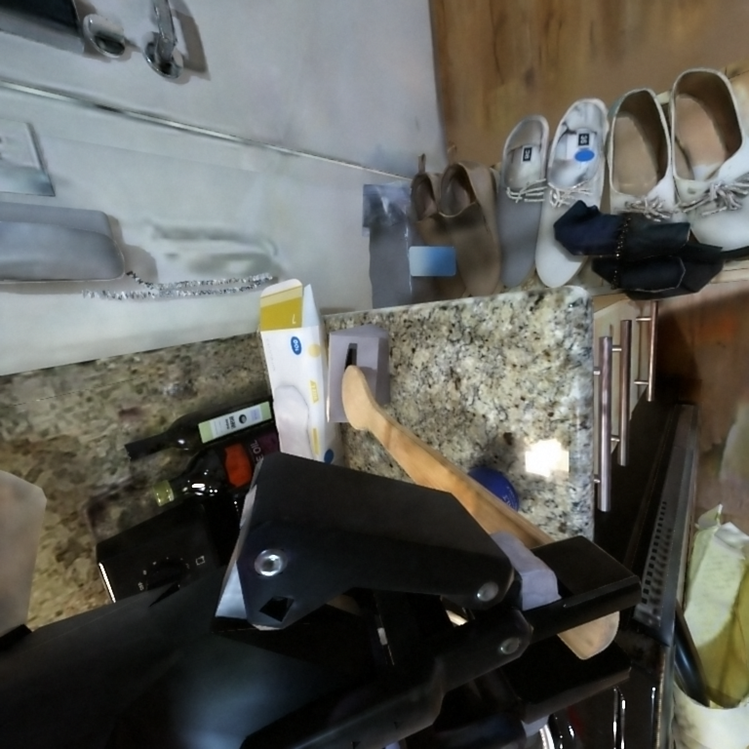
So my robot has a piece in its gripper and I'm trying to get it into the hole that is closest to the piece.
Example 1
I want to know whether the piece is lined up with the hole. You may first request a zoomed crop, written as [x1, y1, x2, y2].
[260, 340, 410, 490]
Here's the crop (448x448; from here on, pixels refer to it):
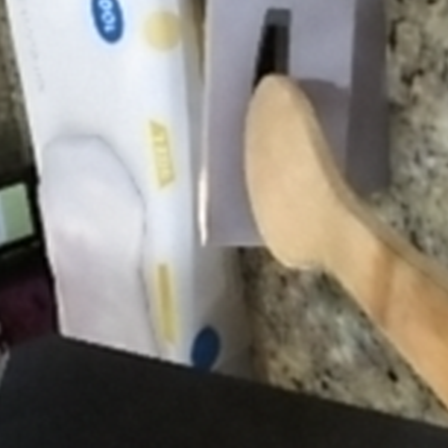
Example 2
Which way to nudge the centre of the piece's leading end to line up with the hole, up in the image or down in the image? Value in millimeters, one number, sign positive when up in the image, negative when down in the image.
10
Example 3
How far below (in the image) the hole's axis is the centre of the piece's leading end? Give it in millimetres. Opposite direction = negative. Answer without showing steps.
10
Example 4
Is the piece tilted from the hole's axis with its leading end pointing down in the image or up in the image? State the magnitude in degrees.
Up, 1°
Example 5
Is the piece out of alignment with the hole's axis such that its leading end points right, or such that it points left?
Left
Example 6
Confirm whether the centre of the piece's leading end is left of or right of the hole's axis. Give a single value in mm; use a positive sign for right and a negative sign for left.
-8
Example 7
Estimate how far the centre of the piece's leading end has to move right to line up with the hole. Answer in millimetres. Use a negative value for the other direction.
8
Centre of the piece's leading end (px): (250, 139)
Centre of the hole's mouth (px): (269, 109)
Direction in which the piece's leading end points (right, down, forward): [-0.33, -0.21, 0.92]
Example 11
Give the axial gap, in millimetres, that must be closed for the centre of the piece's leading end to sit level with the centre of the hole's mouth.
Unclear when looking along the axis: about 0 to 29 mm. A look from the side would settle it.
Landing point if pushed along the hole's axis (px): (248, 135)
